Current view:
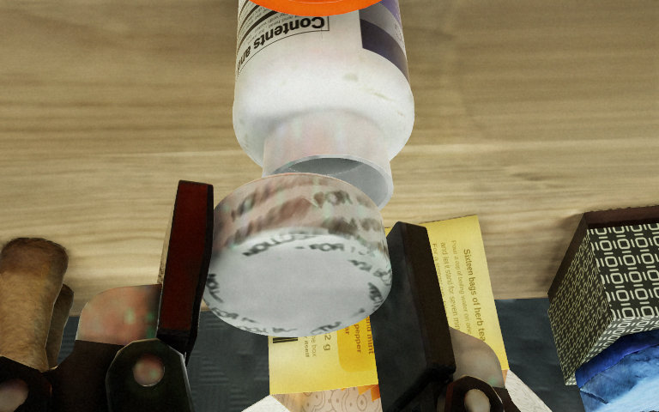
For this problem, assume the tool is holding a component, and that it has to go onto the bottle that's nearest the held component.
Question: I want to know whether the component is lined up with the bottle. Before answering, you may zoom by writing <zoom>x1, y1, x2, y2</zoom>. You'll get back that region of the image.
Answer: <zoom>90, 70, 410, 390</zoom>
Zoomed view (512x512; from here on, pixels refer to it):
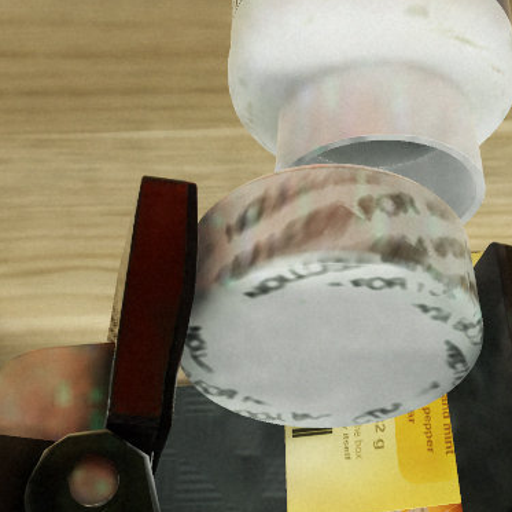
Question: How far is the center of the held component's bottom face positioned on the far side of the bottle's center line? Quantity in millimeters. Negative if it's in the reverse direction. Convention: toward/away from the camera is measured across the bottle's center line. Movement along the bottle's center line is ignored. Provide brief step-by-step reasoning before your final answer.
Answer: Leading end at [330, 253], bottle at [379, 198]
Gap along the axis ≈ 10.5 mm
Pushed straight on, it lands at [328, 190]
Its miss has a component of 9.5 px towards the camera
Scale that way ≈ 3.78 px/mm
Offset = 9.5 / 3.78 = 2.5 mm
So: -2.5
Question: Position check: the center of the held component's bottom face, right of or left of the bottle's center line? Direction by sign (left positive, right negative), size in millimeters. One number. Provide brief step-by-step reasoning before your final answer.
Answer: Leading end at [330, 253], bottle at [379, 198]
Gap along the axis ≈ 10.5 mm
Pushed straight on, it lands at [328, 190]
Its miss has a component of 50.4 px left
Scale that way ≈ 6.86 px/mm
Offset = 50.4 / 6.86 = 7.3 mm
So: 7.3
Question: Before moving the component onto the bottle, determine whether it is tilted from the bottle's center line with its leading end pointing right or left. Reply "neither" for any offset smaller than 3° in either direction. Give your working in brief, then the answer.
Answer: Leading end at [330, 253]
10 mm back along its center line: [331, 312]
If it were straight, that would be at [331, 318]
The difference has a component of 0.9 px right
At about 7.51 px/mm, that's 0.9 / 7.51 = 0.1 mm
Its rear end leans asin(0.1 / 10) = 1° that way, so its leading end points left
So: neither
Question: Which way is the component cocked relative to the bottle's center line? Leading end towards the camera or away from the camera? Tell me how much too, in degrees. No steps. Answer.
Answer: 9° away
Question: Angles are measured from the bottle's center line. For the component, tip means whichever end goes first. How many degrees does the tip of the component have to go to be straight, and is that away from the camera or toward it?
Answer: 9°, toward the camera
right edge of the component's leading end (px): [467, 247]
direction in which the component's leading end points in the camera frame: [-0.06, -0.76, 0.65]
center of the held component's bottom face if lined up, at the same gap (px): [382, 260]
